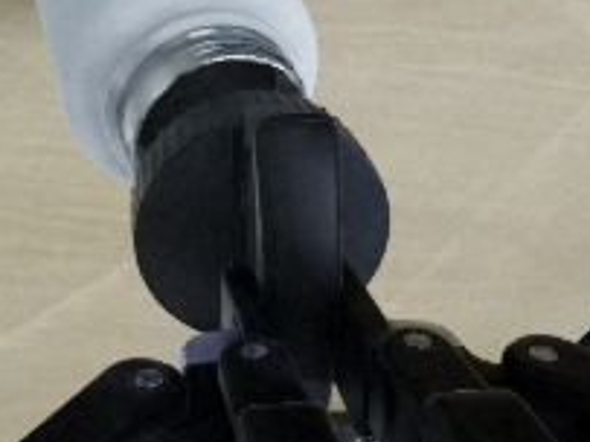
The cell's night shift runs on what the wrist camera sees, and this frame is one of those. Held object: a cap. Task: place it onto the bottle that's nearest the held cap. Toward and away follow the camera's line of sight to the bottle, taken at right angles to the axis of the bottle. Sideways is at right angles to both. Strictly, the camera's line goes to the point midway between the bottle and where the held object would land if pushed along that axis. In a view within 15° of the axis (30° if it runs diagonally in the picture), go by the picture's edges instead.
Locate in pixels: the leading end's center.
[250, 201]

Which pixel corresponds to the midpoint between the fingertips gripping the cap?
[284, 301]

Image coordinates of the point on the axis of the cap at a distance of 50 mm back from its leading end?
[286, 303]

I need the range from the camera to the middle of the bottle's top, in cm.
22.5 cm

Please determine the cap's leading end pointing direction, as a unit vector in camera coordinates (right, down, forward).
[-0.06, -0.41, 0.91]

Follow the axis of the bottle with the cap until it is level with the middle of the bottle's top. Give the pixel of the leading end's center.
[229, 161]

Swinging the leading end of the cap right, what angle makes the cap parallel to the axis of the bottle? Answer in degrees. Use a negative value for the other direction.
-4

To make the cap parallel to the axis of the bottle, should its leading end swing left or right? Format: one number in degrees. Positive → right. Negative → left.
-4

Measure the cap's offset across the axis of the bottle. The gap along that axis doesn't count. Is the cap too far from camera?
Yes

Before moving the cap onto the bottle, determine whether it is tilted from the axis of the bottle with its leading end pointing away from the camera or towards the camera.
away

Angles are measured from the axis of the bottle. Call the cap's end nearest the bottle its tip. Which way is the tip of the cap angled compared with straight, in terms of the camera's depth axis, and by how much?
Away from the camera, 15°
